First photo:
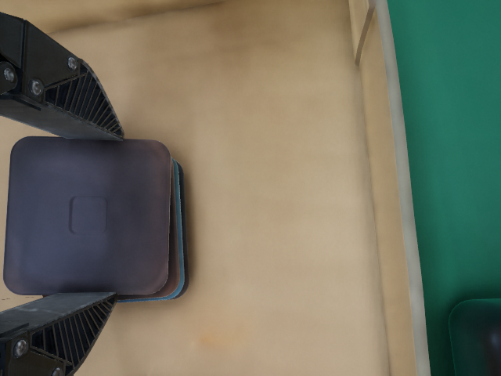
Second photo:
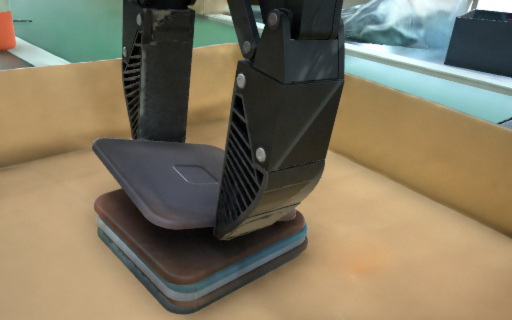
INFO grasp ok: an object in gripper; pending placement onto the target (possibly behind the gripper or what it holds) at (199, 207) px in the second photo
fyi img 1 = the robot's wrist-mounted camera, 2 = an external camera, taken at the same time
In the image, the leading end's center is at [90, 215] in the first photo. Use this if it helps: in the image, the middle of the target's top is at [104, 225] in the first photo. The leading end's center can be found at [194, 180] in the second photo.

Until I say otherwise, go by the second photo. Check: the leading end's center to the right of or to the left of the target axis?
Left
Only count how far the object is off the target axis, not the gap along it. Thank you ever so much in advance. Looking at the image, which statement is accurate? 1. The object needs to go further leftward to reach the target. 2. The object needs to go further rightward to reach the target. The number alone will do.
2
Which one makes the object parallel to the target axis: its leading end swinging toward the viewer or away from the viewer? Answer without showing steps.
Away
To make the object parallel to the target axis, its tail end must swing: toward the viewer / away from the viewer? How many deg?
4 degrees toward
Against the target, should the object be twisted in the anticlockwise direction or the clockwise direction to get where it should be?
anticlockwise
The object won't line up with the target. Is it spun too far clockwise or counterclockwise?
It's spun 6° too far clockwise.
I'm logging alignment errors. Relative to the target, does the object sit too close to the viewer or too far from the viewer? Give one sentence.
It sits too far from the viewer.
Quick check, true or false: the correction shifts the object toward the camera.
True
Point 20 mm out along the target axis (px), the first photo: [81, 223]
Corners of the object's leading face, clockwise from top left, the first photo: [13, 135], [171, 140], [167, 293], [3, 295]
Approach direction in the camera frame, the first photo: [0.15, 0.14, 0.98]
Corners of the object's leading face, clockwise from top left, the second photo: [85, 141], [217, 149], [303, 219], [156, 231]
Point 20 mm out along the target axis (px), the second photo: [200, 168]
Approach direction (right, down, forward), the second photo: [-0.08, 0.90, 0.43]
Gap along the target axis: 11.9 mm
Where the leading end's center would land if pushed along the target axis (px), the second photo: [193, 202]
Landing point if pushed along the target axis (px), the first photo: [103, 216]
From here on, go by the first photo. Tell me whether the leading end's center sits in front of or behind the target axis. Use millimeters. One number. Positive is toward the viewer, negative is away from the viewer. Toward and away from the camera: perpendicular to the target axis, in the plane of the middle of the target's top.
-1.0
